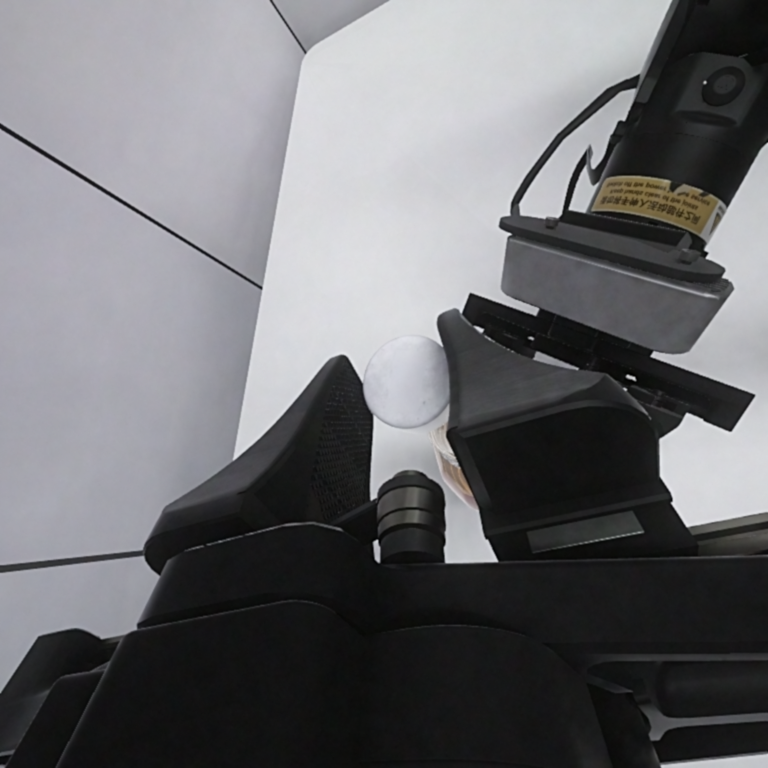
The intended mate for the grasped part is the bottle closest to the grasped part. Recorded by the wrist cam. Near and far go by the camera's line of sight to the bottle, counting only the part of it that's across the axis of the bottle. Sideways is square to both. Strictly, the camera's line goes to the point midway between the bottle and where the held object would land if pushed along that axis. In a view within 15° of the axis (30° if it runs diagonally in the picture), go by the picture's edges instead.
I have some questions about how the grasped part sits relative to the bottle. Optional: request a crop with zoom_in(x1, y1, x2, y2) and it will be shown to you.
zoom_in(330, 280, 560, 510)
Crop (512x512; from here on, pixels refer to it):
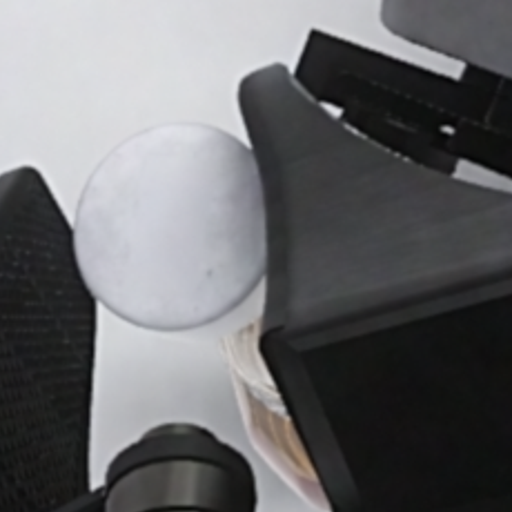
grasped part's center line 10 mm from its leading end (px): (175, 226)
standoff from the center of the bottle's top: 6.7 mm
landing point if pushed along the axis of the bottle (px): (213, 252)

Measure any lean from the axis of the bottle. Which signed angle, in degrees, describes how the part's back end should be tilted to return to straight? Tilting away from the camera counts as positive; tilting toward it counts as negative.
+7°

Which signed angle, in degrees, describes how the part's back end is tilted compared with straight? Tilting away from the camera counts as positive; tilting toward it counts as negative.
-7°

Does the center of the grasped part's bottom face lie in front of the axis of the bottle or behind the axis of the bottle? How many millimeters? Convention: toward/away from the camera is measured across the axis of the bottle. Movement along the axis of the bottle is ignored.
16.5 mm behind
